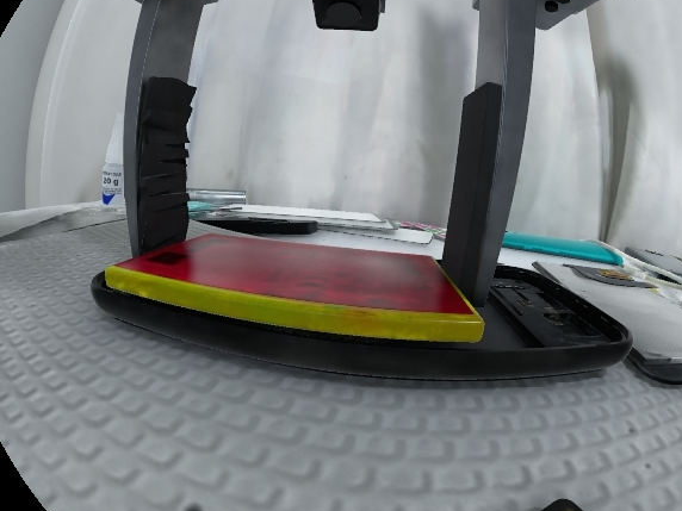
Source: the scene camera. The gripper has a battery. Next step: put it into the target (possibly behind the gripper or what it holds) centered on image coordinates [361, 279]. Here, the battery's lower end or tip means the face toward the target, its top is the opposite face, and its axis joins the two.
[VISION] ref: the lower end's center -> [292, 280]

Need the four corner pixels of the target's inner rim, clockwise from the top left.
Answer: [78, 280], [207, 235], [530, 267], [646, 338]

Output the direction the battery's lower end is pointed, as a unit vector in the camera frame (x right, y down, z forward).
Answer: [-0.10, 0.98, 0.17]

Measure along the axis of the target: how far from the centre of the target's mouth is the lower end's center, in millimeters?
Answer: 1.5 mm

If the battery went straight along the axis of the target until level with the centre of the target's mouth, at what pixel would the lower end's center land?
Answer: [292, 285]

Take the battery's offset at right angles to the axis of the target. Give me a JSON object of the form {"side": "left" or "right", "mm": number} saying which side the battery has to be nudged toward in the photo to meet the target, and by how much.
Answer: {"side": "right", "mm": 17.6}

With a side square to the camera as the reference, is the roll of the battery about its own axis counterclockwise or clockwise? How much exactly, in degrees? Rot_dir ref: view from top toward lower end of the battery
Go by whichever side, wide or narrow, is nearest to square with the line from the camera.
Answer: clockwise, 15 degrees

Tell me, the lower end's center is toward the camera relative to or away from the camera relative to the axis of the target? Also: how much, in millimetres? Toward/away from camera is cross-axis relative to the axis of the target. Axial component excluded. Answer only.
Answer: toward, 8.3 mm
